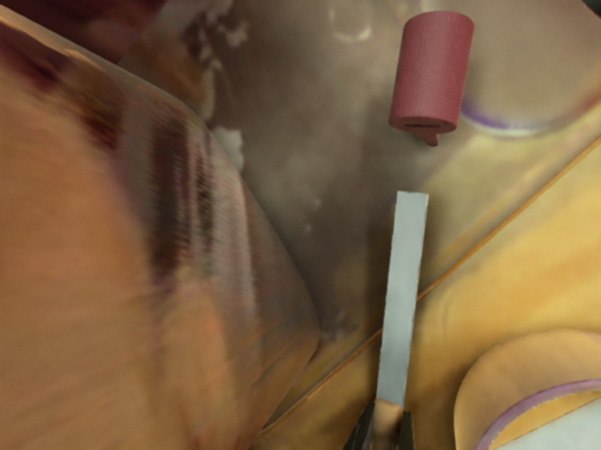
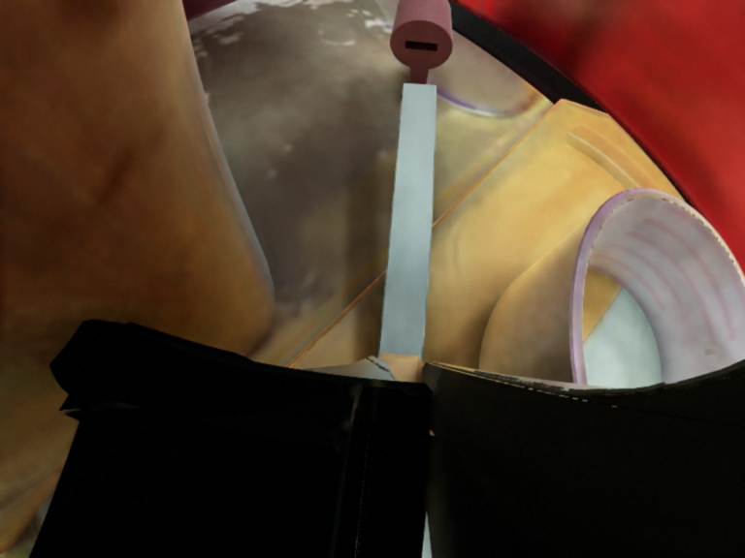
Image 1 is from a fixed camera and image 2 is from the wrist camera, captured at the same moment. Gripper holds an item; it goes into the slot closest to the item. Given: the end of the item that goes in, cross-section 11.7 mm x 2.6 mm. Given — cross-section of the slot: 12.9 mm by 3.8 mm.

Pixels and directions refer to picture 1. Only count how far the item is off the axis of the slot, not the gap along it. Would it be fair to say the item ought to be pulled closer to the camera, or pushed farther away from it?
pulled

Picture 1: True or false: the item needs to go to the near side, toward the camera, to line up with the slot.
True

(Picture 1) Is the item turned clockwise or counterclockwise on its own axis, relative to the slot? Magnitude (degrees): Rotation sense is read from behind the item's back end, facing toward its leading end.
Counterclockwise, 2°

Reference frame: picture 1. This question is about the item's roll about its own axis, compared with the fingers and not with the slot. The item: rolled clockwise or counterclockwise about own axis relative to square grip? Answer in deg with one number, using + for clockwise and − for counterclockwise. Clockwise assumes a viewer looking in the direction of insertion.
-8

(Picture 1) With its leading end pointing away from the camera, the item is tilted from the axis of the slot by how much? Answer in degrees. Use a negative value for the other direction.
-9

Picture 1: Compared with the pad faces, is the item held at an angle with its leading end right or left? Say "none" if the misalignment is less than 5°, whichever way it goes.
none

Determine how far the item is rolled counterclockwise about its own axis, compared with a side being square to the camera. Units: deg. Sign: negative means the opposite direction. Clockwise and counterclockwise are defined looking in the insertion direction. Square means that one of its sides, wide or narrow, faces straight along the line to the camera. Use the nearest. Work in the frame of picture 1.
12

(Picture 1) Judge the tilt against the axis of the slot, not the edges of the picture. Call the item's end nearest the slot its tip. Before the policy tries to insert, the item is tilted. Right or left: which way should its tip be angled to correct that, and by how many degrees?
Right, 3 degrees

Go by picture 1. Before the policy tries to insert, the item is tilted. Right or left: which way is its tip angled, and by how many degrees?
Left, 3 degrees
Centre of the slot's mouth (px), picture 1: (421, 125)
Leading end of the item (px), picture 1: (412, 192)
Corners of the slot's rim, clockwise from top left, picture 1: (403, 124), (439, 125), (440, 127), (404, 126)
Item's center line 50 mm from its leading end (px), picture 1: (398, 314)
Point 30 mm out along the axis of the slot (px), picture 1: (408, 205)
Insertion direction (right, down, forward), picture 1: [0.15, -0.99, -0.05]
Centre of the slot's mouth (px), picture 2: (421, 46)
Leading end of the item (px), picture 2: (419, 85)
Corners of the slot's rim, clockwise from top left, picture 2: (404, 40), (438, 43), (437, 51), (404, 48)
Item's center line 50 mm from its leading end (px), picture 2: (411, 215)
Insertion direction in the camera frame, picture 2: [0.13, -0.93, 0.35]
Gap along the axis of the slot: 25 mm
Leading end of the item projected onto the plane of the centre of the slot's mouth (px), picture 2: (422, 50)
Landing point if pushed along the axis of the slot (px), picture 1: (423, 127)

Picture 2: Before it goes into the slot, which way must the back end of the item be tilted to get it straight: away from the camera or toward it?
The back end must be tilted 9° toward the camera.

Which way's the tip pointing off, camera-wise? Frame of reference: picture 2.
Toward the camera.

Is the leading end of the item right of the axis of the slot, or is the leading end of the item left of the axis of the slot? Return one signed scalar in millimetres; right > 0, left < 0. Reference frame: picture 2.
0
